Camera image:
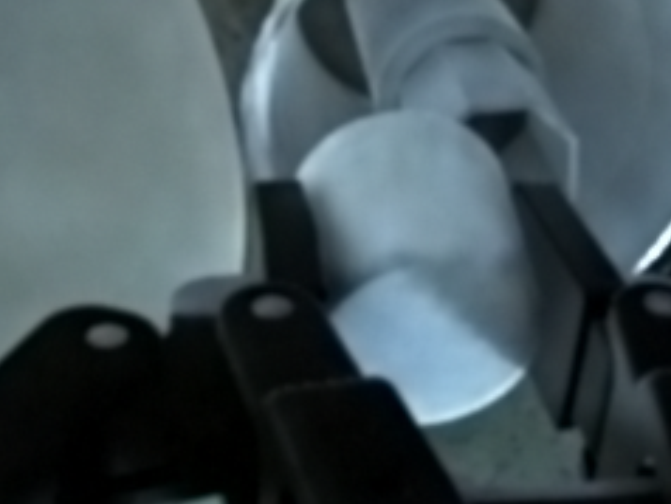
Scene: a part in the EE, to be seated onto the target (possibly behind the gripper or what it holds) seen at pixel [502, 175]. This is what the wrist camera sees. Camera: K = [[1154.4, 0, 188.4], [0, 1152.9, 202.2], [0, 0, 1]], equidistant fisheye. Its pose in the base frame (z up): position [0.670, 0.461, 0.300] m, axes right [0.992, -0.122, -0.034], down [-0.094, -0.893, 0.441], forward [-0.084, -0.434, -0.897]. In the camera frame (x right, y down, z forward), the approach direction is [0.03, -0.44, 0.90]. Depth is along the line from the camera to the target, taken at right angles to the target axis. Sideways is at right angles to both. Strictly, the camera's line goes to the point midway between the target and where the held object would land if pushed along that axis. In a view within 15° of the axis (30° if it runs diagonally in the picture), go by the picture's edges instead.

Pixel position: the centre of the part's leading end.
[396, 198]

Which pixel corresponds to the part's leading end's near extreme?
[358, 114]

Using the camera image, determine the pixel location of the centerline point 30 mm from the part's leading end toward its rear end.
[423, 325]

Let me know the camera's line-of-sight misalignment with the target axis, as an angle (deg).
28 degrees

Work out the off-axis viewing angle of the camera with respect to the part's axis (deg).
36 degrees

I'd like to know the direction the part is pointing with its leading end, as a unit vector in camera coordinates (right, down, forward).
[0.02, -0.58, 0.81]

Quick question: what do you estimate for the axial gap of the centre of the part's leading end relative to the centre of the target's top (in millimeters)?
15 mm

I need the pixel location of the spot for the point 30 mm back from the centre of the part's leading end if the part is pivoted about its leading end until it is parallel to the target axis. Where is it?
[424, 296]

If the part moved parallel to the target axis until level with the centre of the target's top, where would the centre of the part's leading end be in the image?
[385, 160]

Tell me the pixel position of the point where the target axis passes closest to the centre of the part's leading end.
[521, 213]

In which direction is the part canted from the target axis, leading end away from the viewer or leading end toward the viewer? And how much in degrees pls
Toward, 9 degrees

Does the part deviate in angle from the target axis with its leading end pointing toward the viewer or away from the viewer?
Toward

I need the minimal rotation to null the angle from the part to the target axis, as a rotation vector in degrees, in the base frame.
[-9, 0, 0]

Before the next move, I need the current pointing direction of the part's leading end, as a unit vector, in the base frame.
[0.00, 0.16, -0.99]

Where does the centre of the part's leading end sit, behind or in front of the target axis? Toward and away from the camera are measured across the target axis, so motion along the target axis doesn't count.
In front

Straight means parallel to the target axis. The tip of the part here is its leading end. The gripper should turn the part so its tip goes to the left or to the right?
So the tip goes to the left.

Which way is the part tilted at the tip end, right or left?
Right

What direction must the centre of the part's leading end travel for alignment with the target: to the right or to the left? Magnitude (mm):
Right, 18 mm

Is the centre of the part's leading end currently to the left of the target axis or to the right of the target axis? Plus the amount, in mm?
Left, 18 mm

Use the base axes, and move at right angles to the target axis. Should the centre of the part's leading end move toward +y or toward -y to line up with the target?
-y
